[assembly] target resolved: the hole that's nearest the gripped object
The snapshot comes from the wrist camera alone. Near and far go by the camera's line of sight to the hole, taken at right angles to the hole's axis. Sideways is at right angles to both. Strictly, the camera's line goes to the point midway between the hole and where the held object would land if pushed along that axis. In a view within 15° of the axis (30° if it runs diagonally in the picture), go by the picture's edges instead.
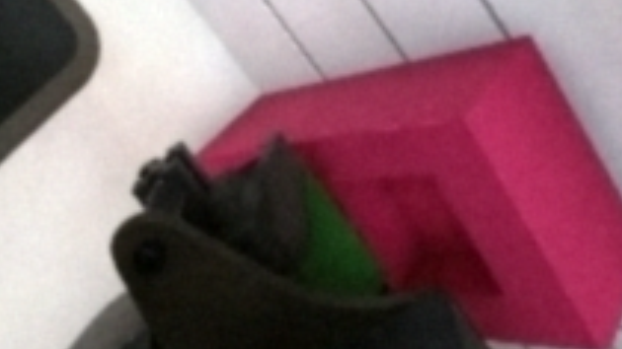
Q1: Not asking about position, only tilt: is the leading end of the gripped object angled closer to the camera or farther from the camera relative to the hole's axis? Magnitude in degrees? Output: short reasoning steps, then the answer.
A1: If it were straight, the gripped object would be seen about 63° from end-on
It's seen about 52° from end-on
Its rear end leans 63 - 52 = 11° closer to the camera, so its leading end points farther from the camera
Final answer: 11° farther
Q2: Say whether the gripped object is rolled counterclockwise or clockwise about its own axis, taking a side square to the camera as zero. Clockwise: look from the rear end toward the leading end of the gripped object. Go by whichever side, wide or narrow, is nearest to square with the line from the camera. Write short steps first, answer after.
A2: Across its leading end, its midline runs from (245, 181) to (328, 286)
Square to the camera, that would run from (225, 199) to (351, 271)
So it's rolled about 32° clockwise
Final answer: Clockwise
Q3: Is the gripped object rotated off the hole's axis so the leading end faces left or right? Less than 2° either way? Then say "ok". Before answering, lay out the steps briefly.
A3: Leading end at (288, 234)
10 mm back along its center line: (271, 265)
If it were straight, that would be at (262, 263)
The difference has a component of 8.7 px right
At about 4.2 px/mm, that's 8.7 / 4.2 = 2.1 mm
Its rear end leans asin(2.1 / 10) = 12° that way, so its leading end points left
Final answer: Left
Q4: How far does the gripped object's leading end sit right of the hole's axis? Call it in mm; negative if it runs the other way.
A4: -24.4
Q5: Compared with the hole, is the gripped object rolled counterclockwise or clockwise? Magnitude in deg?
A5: 1° counterclockwise
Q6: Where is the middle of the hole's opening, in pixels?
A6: (412, 236)
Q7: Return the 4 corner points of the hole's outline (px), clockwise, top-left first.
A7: (328, 182), (431, 173), (505, 296), (395, 289)
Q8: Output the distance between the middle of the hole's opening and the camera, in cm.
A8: 22.9 cm
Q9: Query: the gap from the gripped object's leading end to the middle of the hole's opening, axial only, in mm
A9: 22.8
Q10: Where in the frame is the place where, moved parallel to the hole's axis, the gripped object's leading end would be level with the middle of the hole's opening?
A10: (339, 176)
